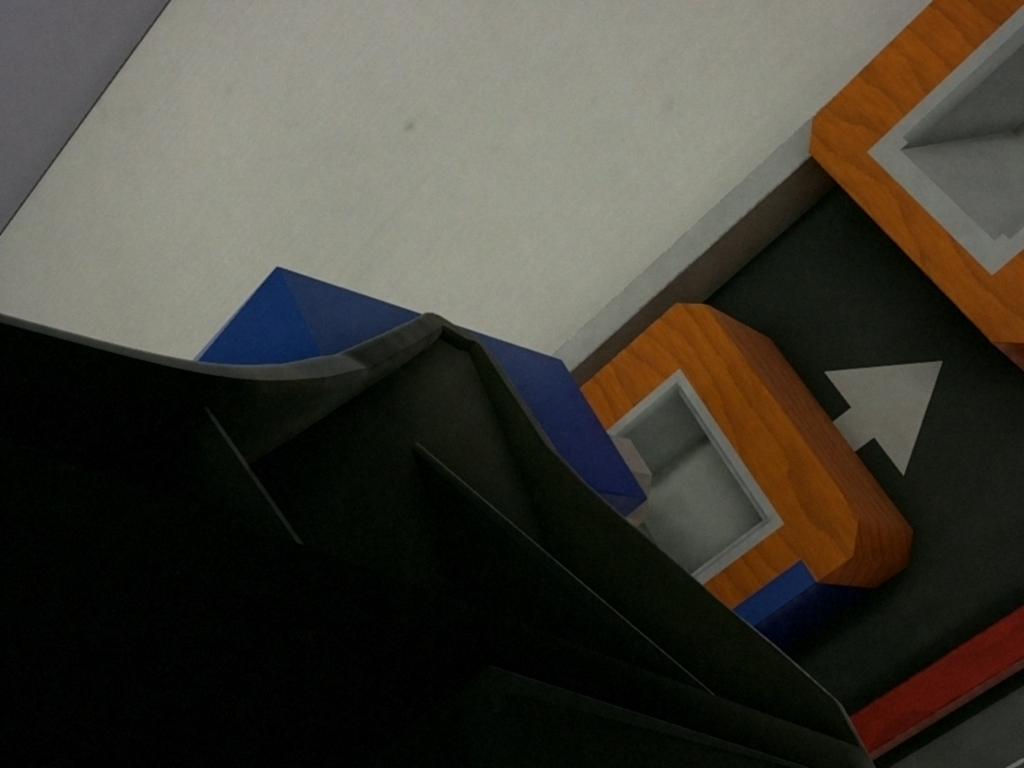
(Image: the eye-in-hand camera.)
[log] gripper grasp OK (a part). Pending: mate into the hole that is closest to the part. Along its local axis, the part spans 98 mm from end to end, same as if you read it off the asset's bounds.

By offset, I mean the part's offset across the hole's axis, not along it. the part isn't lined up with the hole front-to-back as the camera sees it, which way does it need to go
forward, toward the camera
